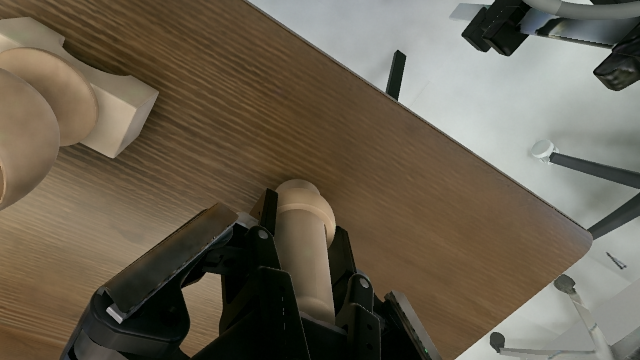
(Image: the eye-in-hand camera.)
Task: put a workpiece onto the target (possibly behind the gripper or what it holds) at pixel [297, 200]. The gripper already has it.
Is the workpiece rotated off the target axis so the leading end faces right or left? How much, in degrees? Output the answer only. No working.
0°
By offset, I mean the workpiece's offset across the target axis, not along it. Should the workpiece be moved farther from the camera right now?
No
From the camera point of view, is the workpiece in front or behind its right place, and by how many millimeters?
Behind, 1.9 mm
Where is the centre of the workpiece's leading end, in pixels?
x=297, y=217
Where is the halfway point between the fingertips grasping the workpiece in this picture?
x=298, y=219
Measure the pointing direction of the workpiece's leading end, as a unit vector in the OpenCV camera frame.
[-0.05, -0.49, 0.87]
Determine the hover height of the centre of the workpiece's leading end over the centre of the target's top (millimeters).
15.5
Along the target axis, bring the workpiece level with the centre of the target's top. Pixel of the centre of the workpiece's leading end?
x=297, y=202
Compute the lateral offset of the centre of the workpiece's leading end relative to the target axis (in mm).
1.9
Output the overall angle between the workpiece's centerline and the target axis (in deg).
1
